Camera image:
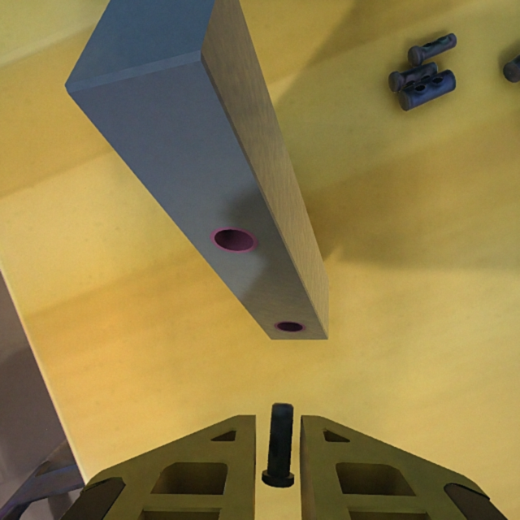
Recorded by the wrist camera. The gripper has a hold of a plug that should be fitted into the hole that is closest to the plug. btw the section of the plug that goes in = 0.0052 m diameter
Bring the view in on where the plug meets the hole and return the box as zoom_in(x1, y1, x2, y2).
zoom_in(170, 260, 430, 520)
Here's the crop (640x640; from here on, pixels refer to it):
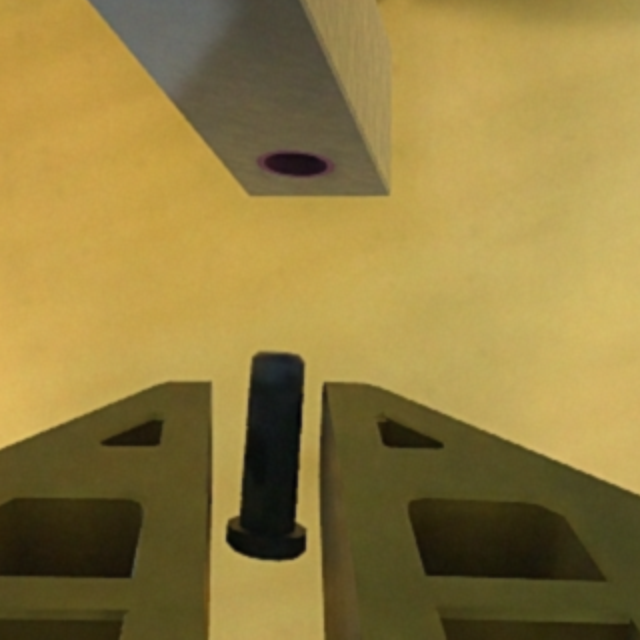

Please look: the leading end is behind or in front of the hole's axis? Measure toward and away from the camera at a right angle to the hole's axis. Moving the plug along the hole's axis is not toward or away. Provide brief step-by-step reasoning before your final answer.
Leading end at (278, 353), hole at (295, 164)
Gap along the axis ≈ 17.3 mm
Pushed straight in, it lands at (289, 178)
Its miss has a component of 14.6 px away from the viewer
Scale that way ≈ 3.32 px/mm
Offset = 14.6 / 3.32 = 4.4 mm
Answer: behind

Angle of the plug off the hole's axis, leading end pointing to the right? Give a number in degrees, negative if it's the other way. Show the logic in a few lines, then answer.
Leading end at (278, 353)
10 mm back along its center line: (271, 467)
If it were straight, that would be at (271, 469)
The difference has a component of 0.7 px to the left
At about 11.01 px/mm, that's 0.7 / 11.01 = 0.1 mm
Its rear end leans asin(0.1 / 10) = 1° that way, so its leading end points to the right
Answer: 1

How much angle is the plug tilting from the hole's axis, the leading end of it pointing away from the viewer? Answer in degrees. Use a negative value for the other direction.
-14
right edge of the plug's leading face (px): (306, 355)
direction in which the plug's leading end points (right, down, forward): [0.09, -0.96, 0.26]
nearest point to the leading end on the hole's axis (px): (284, 345)
